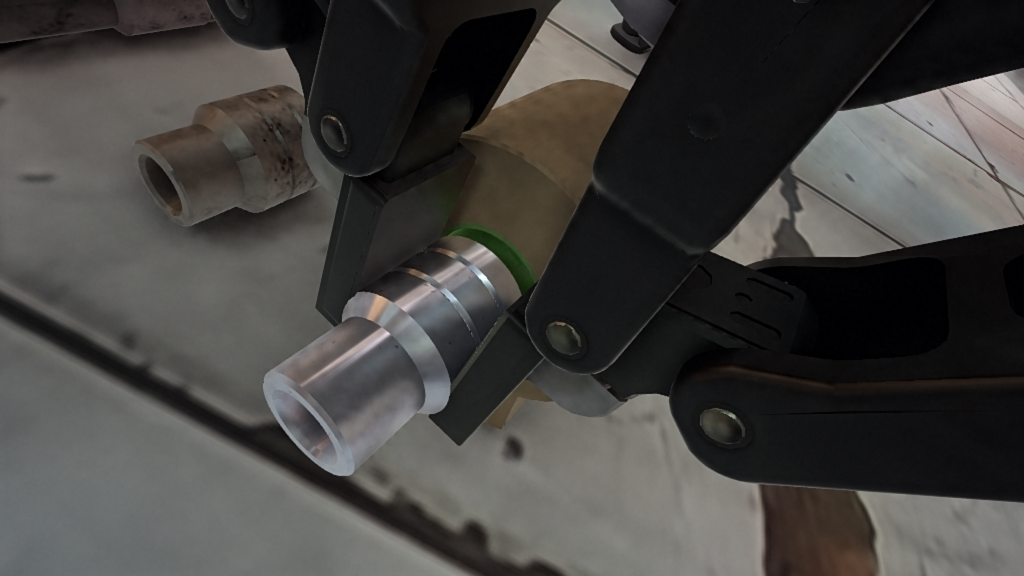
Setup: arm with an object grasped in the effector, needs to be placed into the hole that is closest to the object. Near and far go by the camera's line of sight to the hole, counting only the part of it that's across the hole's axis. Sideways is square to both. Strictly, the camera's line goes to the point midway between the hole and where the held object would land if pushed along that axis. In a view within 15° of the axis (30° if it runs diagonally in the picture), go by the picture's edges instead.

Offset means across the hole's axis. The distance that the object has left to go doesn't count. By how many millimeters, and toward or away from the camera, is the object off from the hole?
3 mm toward the camera.
